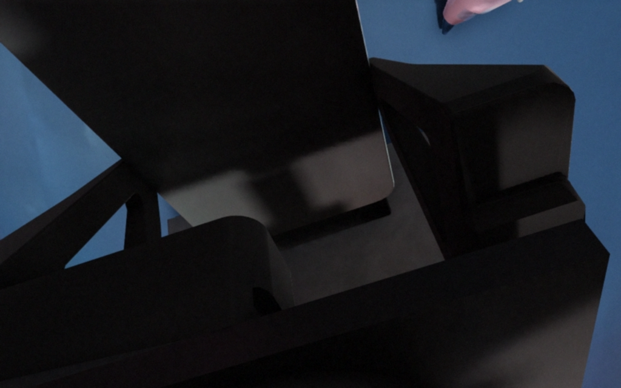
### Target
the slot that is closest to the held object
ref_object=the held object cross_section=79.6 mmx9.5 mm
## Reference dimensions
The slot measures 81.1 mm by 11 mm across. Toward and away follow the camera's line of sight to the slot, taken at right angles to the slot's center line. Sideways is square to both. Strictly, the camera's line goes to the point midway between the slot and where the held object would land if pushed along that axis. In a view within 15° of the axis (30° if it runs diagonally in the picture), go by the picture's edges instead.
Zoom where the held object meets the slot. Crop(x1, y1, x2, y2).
crop(110, 0, 490, 380)
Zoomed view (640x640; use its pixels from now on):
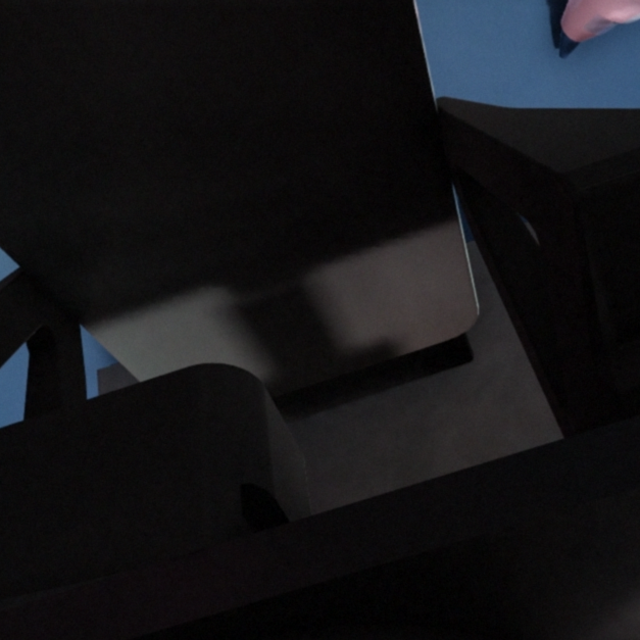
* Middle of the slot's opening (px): [322, 391]
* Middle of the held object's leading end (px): [328, 364]
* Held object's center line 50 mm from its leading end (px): [263, 253]
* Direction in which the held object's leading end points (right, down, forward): [0.25, 0.49, 0.83]
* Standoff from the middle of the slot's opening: 10 mm
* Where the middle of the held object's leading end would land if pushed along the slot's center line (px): [338, 383]
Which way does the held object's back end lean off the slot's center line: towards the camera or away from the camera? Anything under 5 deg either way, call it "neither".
neither
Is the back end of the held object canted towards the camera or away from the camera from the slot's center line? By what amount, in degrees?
Towards, 1 deg
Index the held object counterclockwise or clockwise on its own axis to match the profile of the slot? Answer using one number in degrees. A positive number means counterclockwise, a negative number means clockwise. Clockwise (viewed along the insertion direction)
1
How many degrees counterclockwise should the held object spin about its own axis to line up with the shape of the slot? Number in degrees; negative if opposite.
1
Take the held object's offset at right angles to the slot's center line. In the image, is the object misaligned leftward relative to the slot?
No
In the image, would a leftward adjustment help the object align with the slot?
Yes
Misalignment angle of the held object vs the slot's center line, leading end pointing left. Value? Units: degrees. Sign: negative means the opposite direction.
0
